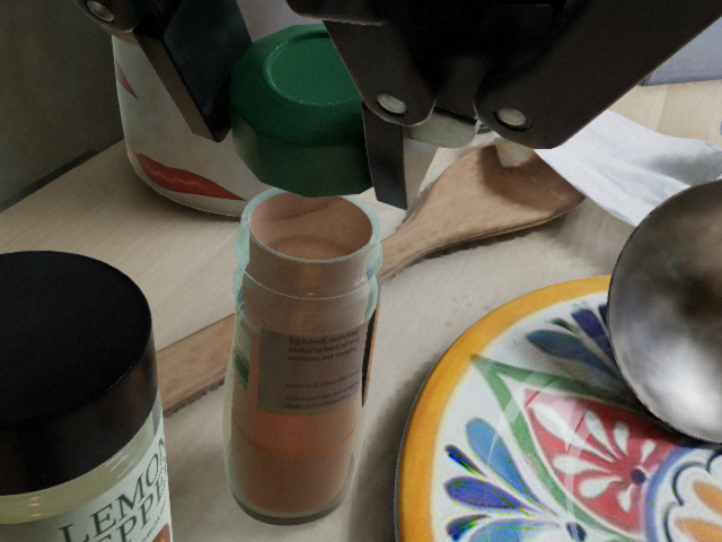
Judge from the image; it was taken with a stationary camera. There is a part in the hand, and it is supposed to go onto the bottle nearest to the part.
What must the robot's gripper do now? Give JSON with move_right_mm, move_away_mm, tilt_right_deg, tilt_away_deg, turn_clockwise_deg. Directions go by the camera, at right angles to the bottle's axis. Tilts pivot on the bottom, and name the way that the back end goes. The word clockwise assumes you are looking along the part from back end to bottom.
{"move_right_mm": -1.1, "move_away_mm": 2.6, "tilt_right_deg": 6, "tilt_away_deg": 15, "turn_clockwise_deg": 0}
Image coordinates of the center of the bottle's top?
(311, 220)
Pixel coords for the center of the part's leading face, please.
(325, 130)
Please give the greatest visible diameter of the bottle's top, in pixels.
141 px
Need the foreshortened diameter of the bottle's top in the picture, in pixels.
81 px
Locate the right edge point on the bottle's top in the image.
(382, 227)
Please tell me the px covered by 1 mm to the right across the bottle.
4.0
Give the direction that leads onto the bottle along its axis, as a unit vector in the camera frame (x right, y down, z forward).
[-0.12, 0.78, 0.62]
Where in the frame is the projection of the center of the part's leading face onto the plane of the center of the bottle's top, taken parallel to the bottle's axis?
(315, 227)
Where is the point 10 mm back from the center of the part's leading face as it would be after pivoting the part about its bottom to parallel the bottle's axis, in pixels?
(329, 88)
